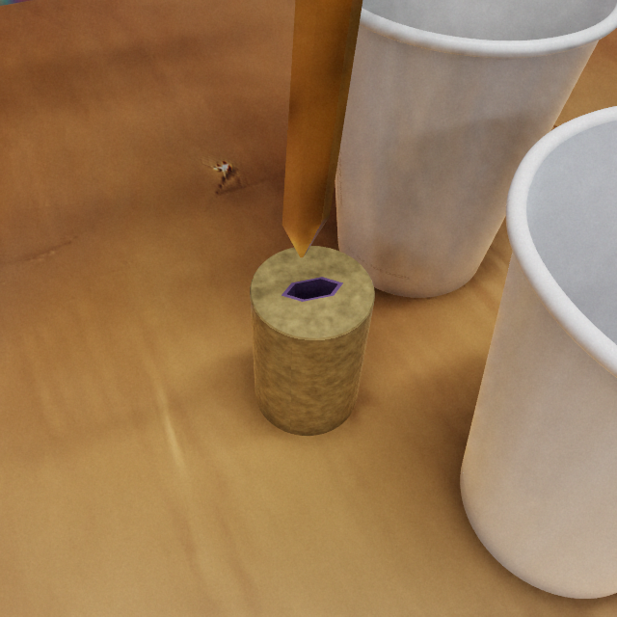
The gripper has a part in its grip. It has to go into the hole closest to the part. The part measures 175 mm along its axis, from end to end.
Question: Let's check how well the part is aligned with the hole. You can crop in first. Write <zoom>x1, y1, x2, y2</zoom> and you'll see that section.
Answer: <zoom>150, 90, 400, 340</zoom>
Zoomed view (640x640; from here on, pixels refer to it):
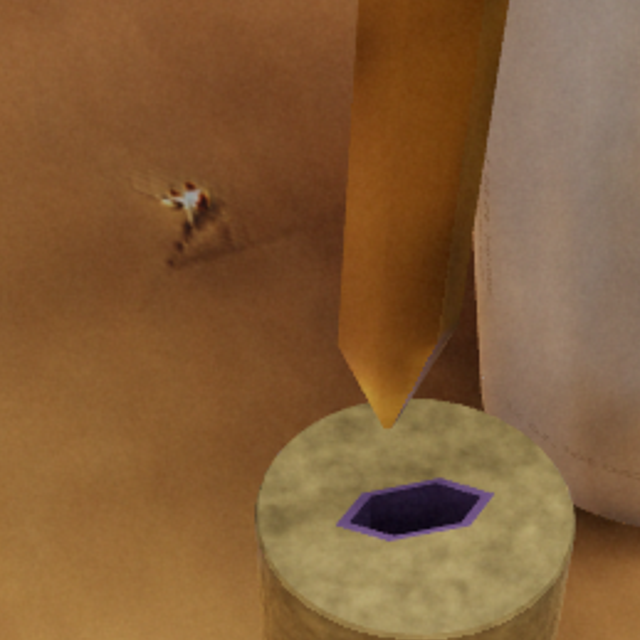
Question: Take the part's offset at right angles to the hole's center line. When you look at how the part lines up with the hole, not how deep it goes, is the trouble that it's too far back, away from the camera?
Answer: Yes
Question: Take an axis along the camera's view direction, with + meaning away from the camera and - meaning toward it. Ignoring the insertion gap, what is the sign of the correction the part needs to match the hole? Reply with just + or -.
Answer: -
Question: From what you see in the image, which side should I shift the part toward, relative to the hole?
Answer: The right
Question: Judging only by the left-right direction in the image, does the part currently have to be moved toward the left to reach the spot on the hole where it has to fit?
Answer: No
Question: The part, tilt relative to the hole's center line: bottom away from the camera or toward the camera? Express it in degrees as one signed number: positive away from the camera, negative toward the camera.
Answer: 7.5
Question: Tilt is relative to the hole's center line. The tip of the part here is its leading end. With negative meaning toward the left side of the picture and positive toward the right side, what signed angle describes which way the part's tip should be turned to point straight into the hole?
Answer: +2.5°
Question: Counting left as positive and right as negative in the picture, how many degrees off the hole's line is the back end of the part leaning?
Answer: -2.5°
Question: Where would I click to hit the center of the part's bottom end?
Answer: [388, 427]
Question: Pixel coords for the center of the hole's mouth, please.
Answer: [415, 509]
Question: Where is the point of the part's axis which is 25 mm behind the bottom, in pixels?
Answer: [405, 266]
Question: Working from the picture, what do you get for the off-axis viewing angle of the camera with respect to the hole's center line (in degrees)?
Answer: 41.5
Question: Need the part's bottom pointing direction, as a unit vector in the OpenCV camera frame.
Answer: [-0.07, 0.53, 0.84]
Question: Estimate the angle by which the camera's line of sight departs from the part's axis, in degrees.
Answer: 36.9
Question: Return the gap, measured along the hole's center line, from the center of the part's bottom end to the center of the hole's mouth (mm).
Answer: 10
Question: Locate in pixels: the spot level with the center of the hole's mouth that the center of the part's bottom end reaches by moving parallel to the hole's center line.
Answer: [385, 491]
